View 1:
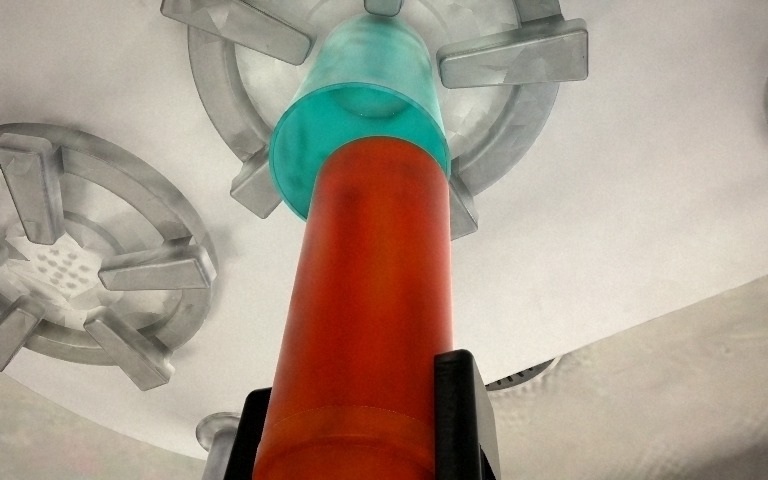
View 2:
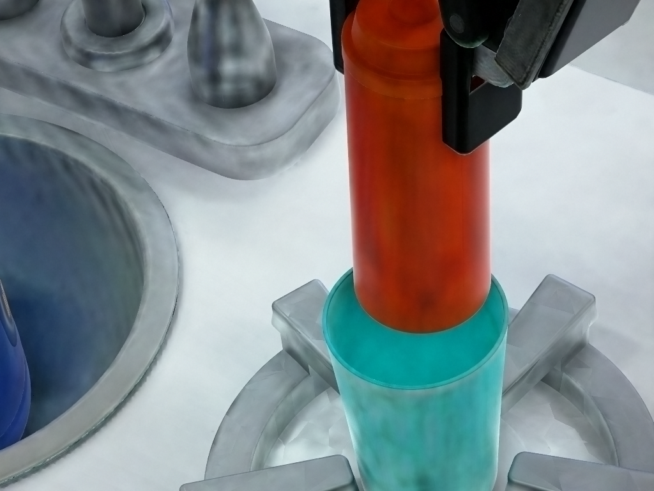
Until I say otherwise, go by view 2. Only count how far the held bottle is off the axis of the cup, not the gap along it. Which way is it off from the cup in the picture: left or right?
Right
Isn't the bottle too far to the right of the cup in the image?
Yes
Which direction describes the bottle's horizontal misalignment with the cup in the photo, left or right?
Right
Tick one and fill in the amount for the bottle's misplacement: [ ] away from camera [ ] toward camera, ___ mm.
Away from camera, 8 mm
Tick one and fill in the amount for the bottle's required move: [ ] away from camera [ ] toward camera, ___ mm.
Toward camera, 8 mm
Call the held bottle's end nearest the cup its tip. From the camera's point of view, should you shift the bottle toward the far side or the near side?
The near side
